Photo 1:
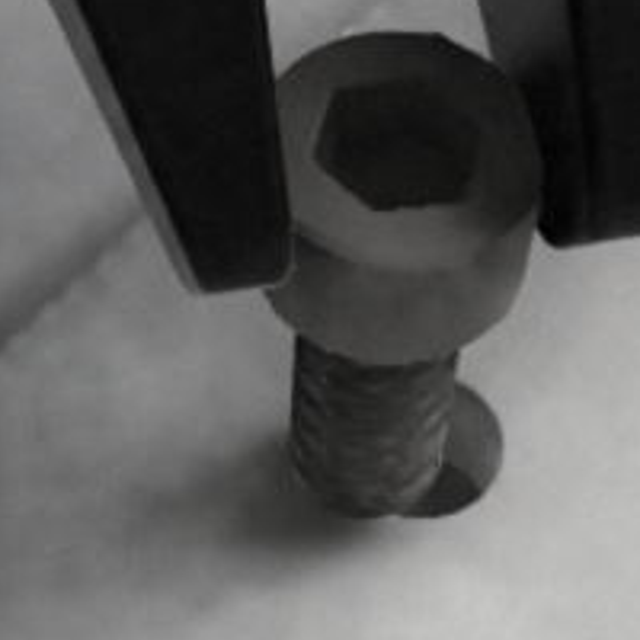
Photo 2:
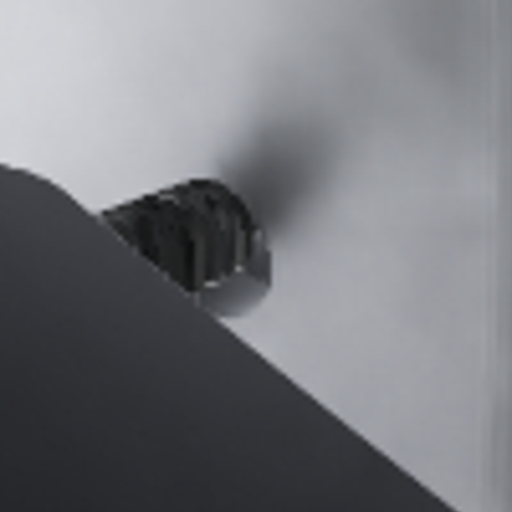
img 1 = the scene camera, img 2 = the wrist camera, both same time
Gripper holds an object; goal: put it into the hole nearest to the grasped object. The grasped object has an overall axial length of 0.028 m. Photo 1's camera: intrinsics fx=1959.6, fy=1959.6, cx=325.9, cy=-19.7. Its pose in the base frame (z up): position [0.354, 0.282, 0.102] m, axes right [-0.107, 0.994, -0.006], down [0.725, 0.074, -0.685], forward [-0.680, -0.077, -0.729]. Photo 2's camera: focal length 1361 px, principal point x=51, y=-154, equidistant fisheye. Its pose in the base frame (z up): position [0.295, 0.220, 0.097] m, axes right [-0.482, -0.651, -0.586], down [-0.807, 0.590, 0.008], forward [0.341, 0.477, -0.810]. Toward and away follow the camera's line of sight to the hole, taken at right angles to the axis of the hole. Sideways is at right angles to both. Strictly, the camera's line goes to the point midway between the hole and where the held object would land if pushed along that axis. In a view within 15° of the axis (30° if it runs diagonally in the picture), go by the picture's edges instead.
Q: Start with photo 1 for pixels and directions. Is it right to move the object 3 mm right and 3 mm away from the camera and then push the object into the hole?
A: Not yet. Tilt the object's back end 3° left and 2° away from the camera, pivoting on its leading end. Then make that move, and push it straight in.
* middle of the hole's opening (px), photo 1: x=420, y=443
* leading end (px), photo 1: x=364, y=453
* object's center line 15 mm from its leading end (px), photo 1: x=380, y=306
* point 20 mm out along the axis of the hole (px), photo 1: x=432, y=230
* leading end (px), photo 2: x=209, y=228
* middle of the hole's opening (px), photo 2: x=220, y=264
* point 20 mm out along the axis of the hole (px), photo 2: x=76, y=340
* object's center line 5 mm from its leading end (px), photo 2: x=172, y=243
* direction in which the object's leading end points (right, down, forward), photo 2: [0.64, 0.00, 0.77]
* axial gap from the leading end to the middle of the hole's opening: 3 mm
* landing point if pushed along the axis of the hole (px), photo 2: x=229, y=218
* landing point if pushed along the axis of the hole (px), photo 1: x=364, y=482
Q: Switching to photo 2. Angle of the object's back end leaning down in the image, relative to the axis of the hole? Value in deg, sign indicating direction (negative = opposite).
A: -2
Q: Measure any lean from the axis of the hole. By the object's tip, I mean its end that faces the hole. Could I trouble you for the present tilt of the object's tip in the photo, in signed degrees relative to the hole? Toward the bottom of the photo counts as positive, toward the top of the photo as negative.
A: +2°
